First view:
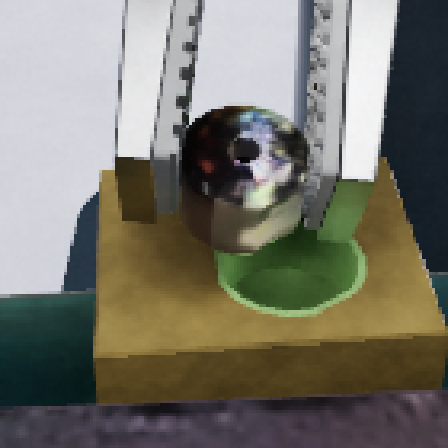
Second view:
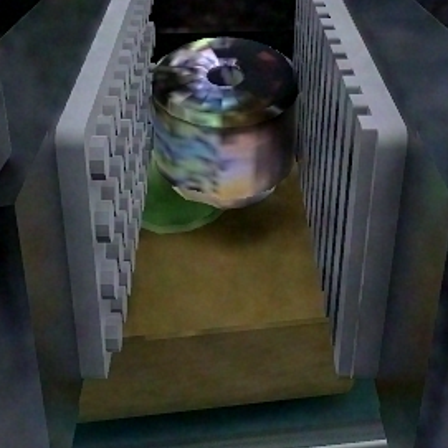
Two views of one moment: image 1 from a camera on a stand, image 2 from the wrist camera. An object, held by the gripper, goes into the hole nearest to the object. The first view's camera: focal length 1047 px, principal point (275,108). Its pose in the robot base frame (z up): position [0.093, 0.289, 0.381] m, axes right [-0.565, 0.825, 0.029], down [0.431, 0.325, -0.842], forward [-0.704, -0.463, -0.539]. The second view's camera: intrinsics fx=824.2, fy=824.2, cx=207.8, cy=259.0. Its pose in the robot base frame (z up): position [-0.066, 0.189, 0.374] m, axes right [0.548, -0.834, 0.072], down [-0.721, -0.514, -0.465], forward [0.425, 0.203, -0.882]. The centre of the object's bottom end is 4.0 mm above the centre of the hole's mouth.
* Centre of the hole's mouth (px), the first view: (289,262)
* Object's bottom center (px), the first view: (237,218)
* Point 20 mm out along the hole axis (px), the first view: (294,153)
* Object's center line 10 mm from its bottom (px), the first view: (242,178)
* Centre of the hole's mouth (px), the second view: (164,163)
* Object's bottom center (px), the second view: (224,178)
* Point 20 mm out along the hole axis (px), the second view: (168,69)
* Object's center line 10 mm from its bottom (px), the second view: (224,119)
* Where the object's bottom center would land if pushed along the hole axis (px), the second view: (221,194)
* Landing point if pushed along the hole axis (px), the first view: (236,239)

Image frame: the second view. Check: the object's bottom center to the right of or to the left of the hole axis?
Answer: Right

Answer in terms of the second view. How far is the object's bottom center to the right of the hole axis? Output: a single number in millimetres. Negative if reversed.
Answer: 8.6

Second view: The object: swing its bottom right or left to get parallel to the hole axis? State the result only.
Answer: Left

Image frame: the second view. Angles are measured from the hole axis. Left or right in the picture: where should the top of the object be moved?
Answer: Right

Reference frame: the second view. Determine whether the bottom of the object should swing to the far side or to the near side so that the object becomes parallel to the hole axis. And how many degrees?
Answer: 15.3° to the far side

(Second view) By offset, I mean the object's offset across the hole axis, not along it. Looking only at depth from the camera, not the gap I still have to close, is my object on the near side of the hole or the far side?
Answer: It's on the near side.
